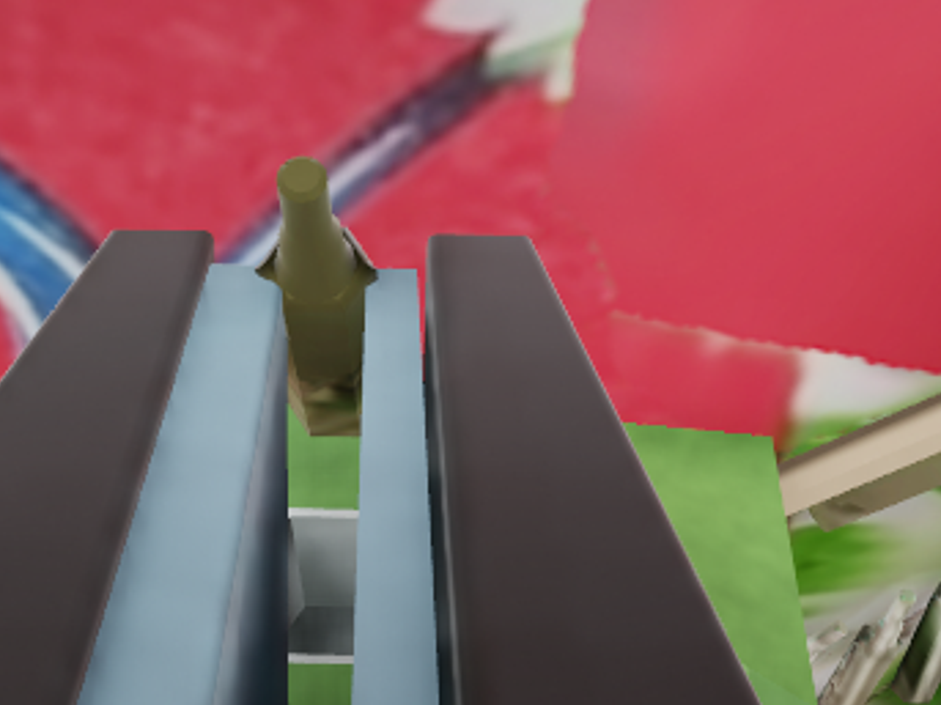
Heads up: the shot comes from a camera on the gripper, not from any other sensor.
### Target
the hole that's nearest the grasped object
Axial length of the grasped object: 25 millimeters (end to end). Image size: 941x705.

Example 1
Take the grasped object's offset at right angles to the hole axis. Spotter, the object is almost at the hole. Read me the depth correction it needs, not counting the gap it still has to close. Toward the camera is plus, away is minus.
+4 mm
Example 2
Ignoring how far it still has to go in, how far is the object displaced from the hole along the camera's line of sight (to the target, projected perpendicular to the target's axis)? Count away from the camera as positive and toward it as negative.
+4 mm
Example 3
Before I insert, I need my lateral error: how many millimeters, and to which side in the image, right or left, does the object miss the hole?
1 mm, right
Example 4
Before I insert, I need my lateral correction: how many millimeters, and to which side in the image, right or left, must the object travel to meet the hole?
1 mm, left
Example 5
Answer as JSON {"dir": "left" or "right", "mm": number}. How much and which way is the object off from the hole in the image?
{"dir": "right", "mm": 1}
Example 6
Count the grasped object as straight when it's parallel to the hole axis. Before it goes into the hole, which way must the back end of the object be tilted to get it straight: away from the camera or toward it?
The back end must be tilted 7.8° away from the camera.
